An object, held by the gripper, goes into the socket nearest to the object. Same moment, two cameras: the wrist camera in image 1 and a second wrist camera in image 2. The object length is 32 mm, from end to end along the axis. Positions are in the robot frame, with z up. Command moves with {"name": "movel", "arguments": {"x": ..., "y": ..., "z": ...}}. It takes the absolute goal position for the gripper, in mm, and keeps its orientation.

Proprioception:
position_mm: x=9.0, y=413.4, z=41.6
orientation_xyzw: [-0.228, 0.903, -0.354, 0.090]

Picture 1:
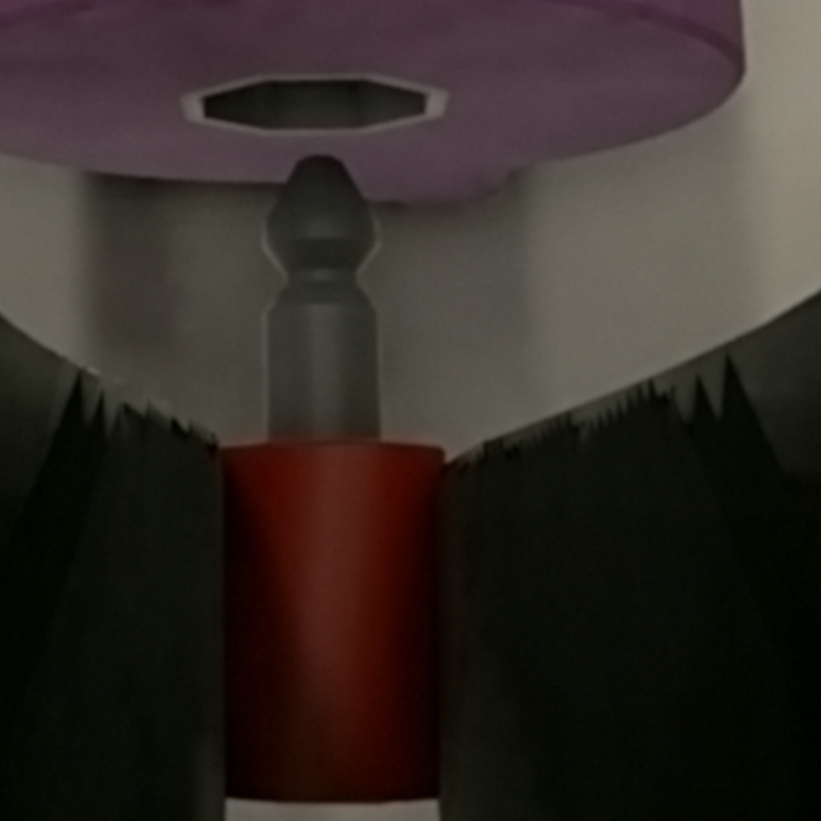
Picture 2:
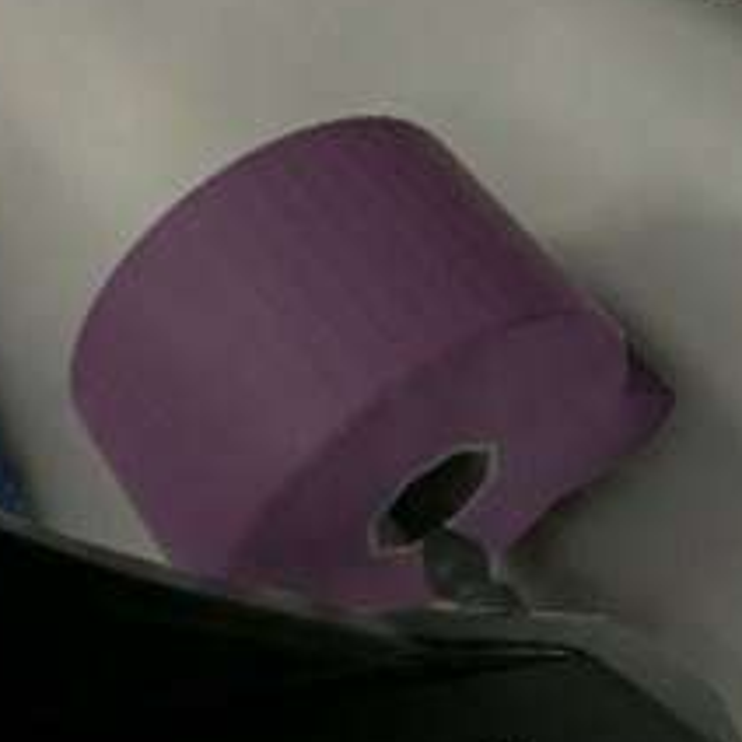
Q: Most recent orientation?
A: [-0.228, 0.903, -0.354, 0.090]

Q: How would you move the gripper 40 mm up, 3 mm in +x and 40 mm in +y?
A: {"name": "movel", "arguments": {"x": 12.0, "y": 453.4, "z": 81.6}}
